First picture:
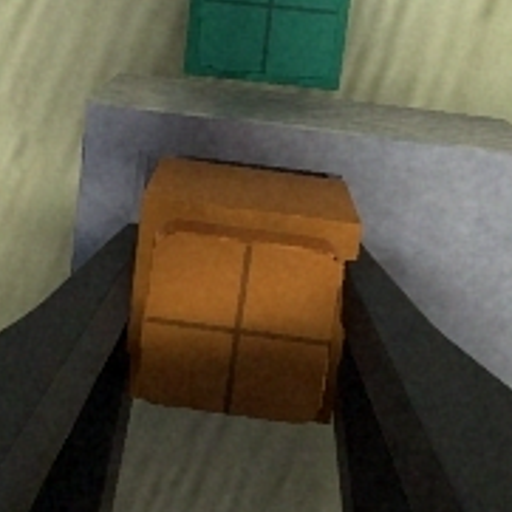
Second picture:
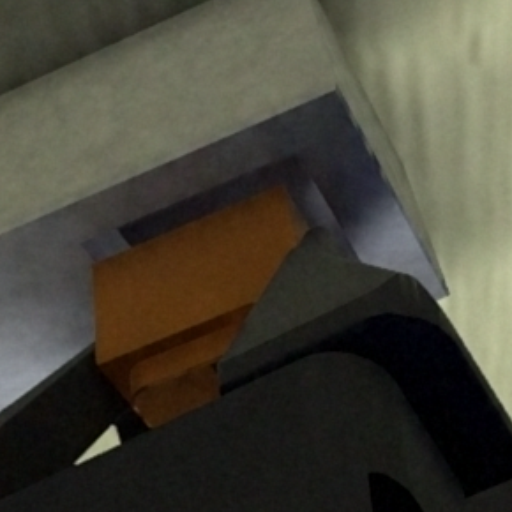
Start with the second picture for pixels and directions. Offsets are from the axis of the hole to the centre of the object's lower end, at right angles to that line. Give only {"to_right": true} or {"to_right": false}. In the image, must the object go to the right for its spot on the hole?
{"to_right": true}
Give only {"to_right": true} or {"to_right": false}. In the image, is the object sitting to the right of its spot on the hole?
{"to_right": false}
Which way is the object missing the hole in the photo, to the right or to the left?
It's missing it to the left.
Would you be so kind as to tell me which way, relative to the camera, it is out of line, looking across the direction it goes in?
Away from the camera
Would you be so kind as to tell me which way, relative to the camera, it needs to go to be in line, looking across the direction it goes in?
Toward the camera
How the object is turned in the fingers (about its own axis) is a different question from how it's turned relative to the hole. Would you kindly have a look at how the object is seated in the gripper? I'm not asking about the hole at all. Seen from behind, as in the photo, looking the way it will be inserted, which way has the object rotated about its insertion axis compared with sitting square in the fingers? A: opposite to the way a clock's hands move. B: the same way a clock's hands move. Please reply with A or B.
B
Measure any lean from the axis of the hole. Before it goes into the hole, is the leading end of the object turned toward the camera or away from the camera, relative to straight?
away
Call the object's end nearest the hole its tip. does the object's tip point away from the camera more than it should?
yes
